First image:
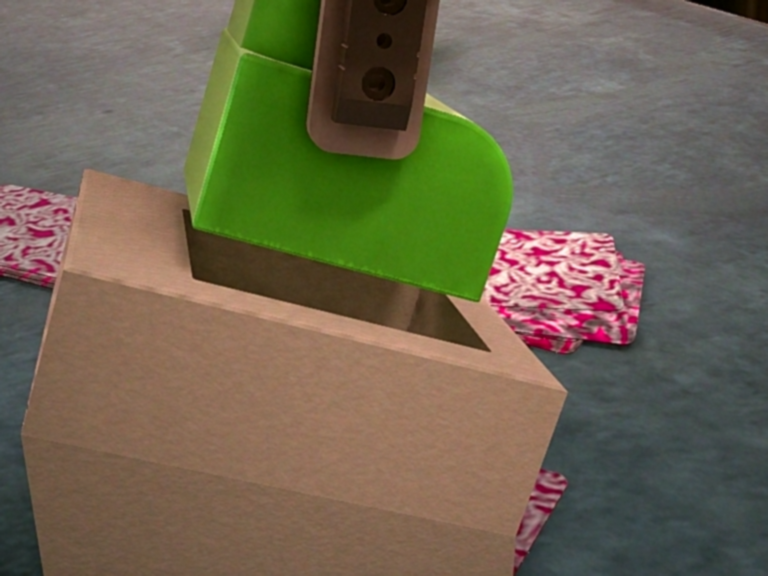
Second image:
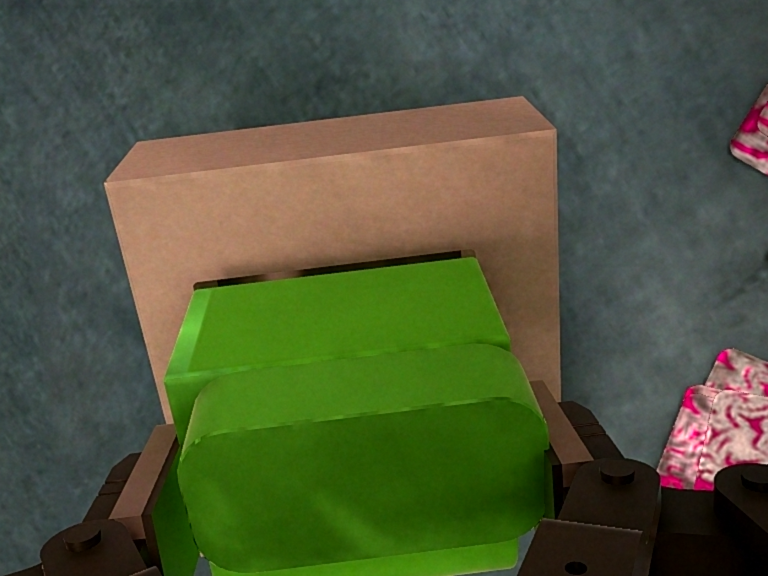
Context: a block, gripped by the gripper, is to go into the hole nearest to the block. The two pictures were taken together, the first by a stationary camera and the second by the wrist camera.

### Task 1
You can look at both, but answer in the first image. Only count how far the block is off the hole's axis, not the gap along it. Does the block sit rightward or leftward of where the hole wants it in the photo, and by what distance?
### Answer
Leftward, 4 mm
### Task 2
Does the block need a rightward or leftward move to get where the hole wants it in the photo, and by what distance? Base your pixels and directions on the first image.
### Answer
Rightward, 4 mm
